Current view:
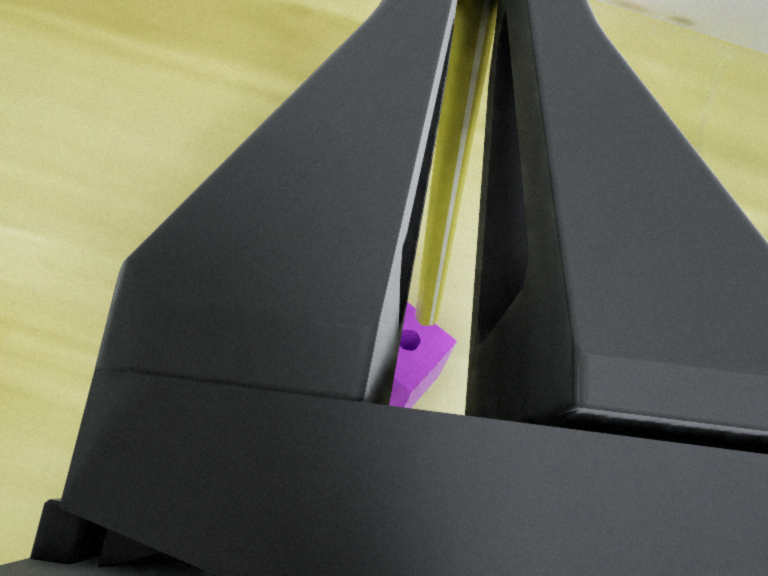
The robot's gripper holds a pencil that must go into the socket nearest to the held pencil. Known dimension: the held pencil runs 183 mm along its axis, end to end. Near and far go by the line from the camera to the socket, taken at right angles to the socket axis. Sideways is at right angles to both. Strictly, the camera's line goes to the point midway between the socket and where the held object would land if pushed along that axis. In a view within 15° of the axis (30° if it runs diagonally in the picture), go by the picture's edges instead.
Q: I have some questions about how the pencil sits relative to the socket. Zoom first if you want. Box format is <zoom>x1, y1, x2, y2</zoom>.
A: <zoom>340, 250, 480, 390</zoom>
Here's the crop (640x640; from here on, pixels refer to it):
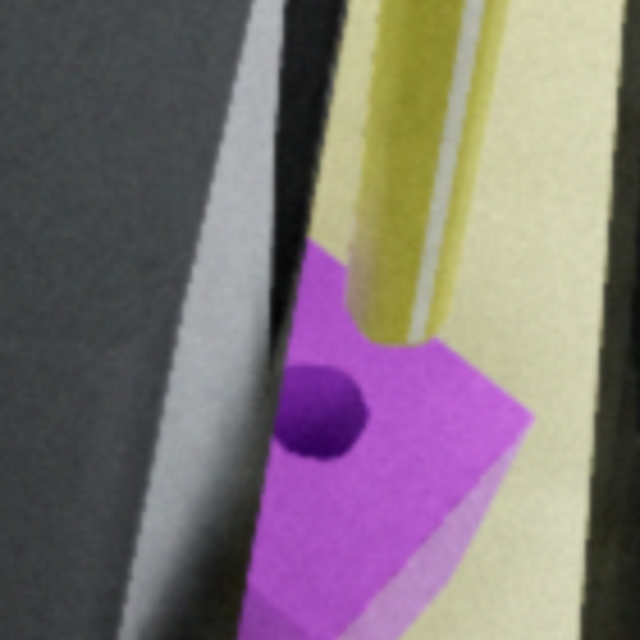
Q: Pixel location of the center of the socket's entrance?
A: (314, 410)
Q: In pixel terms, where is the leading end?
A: (397, 301)
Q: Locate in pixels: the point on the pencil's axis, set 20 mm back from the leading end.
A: (419, 162)
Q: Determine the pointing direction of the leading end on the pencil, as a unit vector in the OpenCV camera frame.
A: [-0.01, 0.49, 0.87]
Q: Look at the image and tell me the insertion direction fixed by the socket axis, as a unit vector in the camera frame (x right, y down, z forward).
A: [-0.14, 0.52, 0.84]
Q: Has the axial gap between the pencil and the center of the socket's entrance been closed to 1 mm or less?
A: No
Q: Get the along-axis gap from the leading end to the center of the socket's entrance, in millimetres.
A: 27.3
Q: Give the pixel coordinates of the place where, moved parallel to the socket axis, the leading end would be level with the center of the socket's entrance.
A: (330, 468)
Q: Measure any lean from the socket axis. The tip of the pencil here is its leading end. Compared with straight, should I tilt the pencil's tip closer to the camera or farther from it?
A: Closer to the camera.
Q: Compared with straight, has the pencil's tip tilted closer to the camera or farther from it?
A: Farther from the camera.
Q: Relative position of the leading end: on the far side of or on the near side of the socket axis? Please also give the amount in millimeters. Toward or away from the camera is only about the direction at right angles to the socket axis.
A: 4.3 mm to the near side
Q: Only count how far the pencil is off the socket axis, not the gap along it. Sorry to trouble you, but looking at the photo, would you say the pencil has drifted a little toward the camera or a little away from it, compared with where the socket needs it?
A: toward
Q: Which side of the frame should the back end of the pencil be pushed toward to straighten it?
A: Right
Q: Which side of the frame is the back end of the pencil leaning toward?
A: Left
